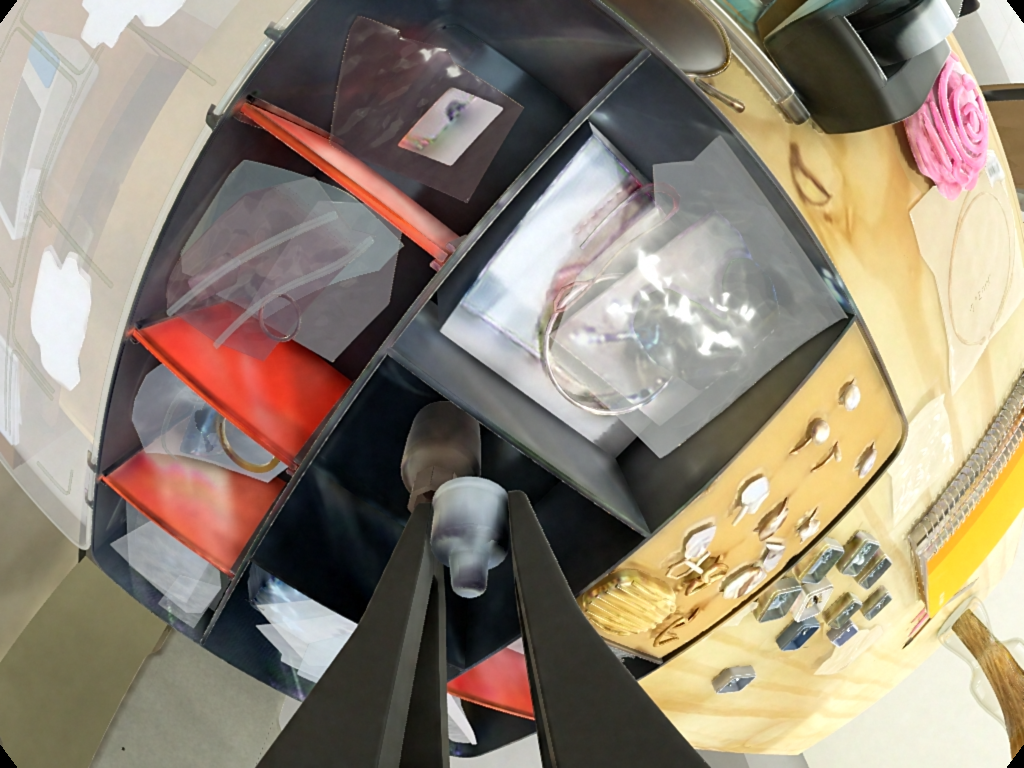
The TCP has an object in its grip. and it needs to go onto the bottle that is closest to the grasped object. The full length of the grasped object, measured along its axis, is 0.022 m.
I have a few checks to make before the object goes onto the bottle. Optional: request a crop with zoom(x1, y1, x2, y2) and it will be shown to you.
zoom(350, 380, 570, 600)
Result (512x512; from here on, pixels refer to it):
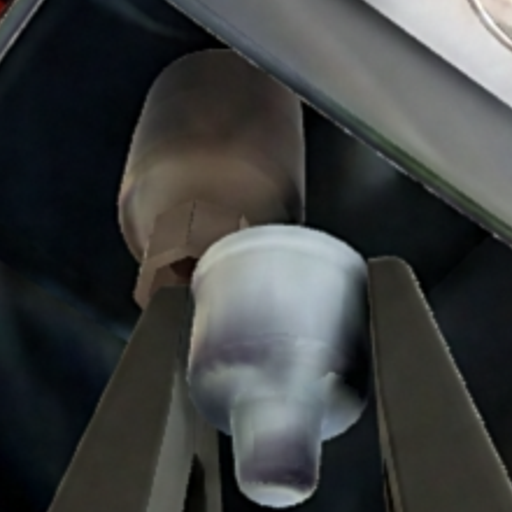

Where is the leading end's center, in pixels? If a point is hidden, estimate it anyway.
(284, 286)

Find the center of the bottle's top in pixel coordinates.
(195, 295)

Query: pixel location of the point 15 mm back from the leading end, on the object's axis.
(280, 421)

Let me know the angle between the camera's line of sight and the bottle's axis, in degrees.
39

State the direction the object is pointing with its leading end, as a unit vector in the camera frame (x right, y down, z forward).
[-0.04, -0.55, 0.83]

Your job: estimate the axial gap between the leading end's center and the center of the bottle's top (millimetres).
6.4

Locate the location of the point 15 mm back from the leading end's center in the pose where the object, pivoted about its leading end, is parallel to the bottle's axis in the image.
(278, 397)

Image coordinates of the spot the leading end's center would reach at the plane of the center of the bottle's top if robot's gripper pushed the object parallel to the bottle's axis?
(286, 246)

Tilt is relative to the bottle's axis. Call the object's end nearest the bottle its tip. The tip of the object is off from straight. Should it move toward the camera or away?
away

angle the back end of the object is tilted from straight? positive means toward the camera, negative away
-12°

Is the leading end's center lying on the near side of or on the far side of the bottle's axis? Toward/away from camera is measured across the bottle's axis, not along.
near side

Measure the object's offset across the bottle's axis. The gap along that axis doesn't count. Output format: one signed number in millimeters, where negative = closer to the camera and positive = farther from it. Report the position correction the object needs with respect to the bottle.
7.5

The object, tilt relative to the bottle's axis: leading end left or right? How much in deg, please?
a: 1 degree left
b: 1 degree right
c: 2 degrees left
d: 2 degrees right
c
